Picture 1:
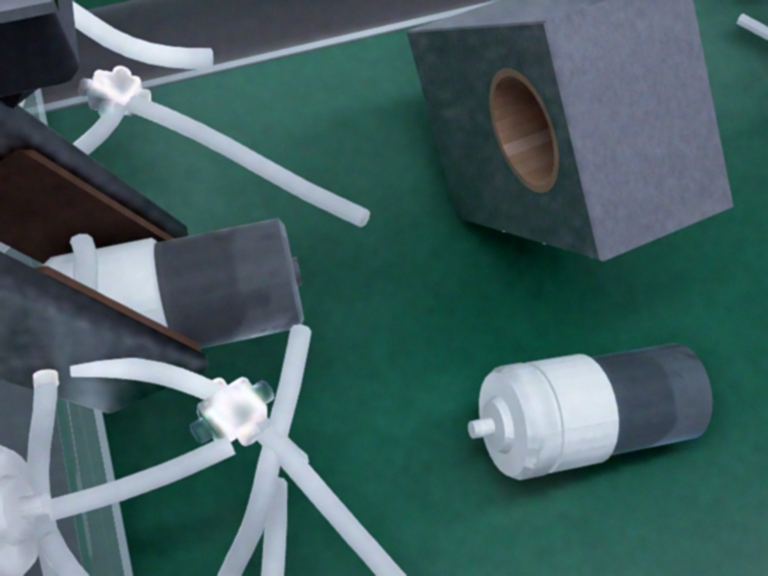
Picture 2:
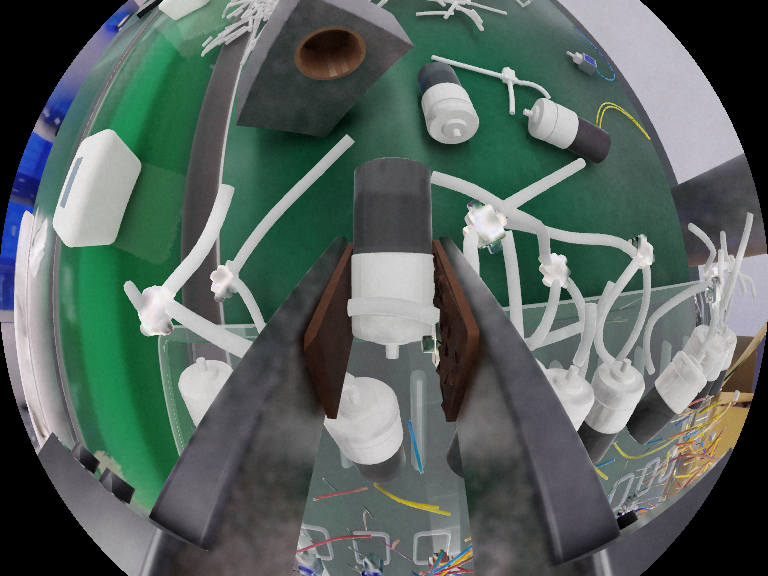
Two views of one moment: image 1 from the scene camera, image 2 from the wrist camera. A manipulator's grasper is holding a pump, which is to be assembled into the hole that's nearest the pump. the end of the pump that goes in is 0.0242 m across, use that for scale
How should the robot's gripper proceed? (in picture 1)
Swing the pump's back end 9° down in the image and 13° closer to the camera, pivoting on its leading end. Move the pump 11.5 mm up in the image. Then push it straight in.
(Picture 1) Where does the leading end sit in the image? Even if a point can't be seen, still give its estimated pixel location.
[299, 270]
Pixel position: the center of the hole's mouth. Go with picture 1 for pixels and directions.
[522, 131]
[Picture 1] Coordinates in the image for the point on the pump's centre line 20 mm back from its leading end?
[208, 289]
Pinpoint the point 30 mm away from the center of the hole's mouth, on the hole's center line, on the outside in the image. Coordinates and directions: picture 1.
[408, 173]
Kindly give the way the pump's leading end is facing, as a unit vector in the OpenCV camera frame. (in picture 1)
[0.98, -0.20, 0.07]
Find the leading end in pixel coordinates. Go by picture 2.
[392, 167]
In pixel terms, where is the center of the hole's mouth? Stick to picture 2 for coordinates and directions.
[330, 54]
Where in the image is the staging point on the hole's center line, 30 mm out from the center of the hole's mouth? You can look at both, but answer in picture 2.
[342, 97]
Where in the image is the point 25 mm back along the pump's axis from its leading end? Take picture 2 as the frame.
[392, 242]
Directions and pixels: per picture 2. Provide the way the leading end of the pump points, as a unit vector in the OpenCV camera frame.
[0.00, -1.00, -0.05]
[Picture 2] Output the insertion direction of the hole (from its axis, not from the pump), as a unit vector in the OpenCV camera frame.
[-0.24, -0.97, 0.07]
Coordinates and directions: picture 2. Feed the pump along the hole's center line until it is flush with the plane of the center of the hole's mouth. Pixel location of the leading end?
[355, 59]
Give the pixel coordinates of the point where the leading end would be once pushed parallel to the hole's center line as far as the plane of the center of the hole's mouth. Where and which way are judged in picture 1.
[538, 178]
